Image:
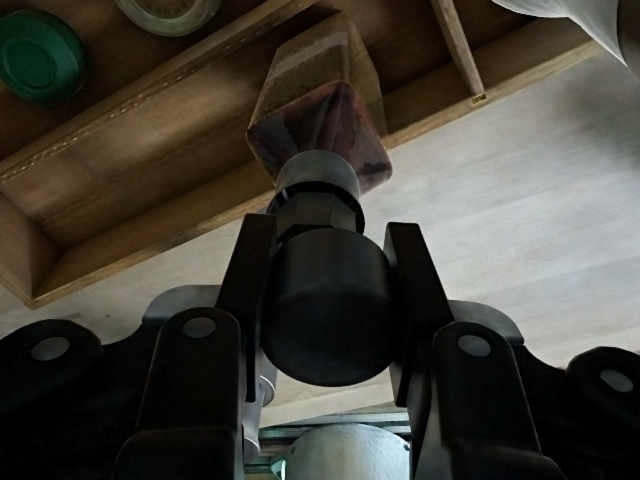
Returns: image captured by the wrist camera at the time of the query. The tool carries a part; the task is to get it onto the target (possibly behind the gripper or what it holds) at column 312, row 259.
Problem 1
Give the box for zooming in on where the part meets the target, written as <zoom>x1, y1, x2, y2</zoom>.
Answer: <zoom>170, 150, 460, 440</zoom>
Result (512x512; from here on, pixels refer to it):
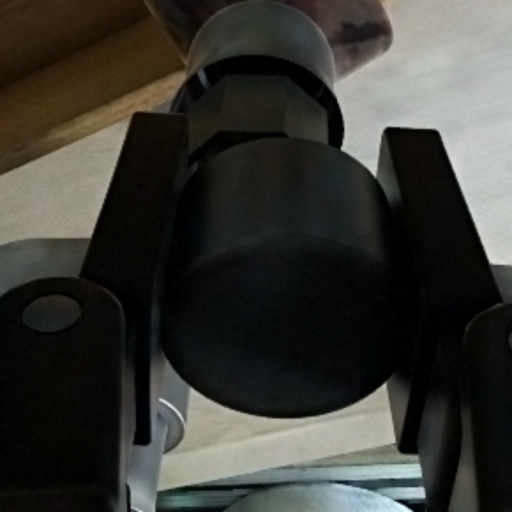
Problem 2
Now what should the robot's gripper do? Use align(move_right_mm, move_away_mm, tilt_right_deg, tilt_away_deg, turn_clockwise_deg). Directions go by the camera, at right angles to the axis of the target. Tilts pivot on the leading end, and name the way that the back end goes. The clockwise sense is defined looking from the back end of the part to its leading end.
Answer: align(-4.2, 5.2, -1, 2, 0)
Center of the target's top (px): (252, 192)
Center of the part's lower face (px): (283, 228)
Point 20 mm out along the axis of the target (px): (243, 299)
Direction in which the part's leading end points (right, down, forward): [0.02, -0.57, 0.82]
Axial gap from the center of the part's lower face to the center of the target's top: 12.8 mm
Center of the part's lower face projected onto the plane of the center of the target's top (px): (285, 164)
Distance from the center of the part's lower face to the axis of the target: 6.7 mm
